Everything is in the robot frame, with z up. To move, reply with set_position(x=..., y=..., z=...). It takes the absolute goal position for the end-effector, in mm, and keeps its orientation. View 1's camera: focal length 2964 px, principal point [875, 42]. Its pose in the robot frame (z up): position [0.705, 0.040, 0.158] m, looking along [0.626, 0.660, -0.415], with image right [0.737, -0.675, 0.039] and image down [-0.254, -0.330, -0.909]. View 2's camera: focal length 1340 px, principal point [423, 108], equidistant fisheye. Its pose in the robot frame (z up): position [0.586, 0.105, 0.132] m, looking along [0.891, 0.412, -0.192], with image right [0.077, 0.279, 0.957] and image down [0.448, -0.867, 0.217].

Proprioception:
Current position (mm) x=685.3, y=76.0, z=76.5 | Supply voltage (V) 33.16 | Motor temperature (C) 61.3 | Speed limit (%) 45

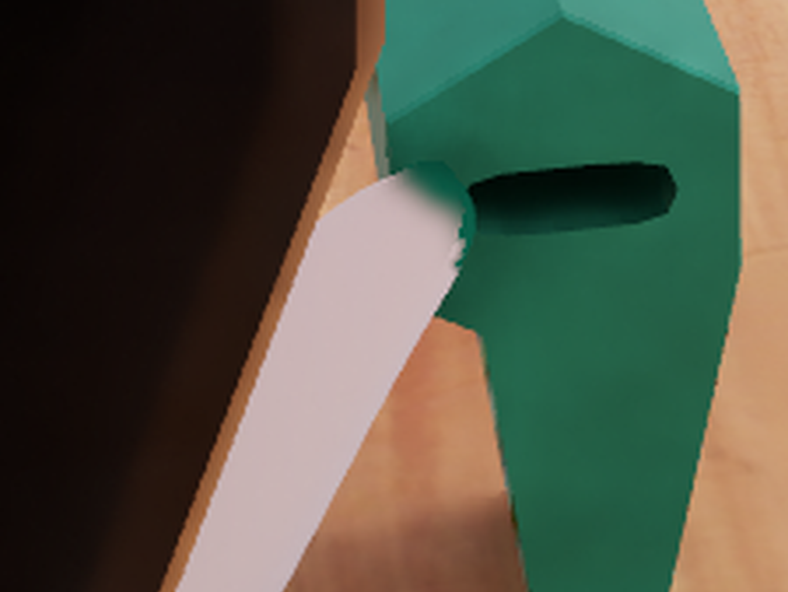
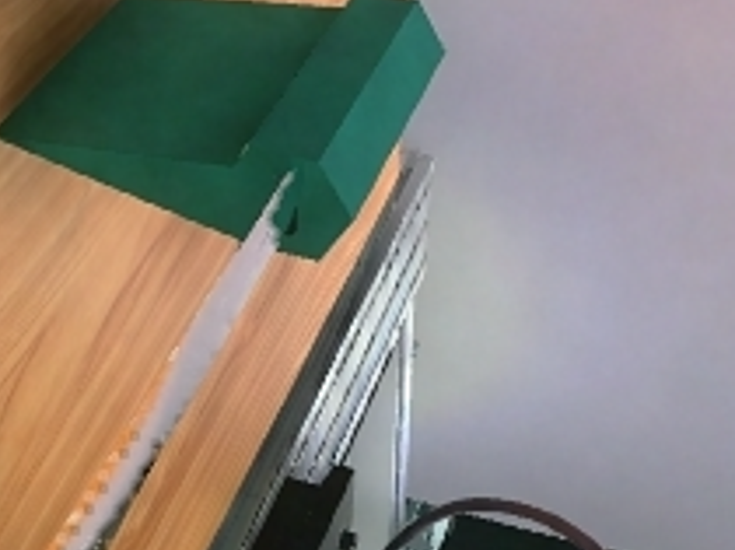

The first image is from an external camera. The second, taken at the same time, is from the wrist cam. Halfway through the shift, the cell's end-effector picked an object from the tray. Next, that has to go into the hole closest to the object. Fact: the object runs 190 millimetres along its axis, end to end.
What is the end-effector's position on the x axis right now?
685.3
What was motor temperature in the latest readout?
61.3 C
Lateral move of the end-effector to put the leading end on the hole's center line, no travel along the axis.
set_position(x=693.3, y=71.4, z=72.5)
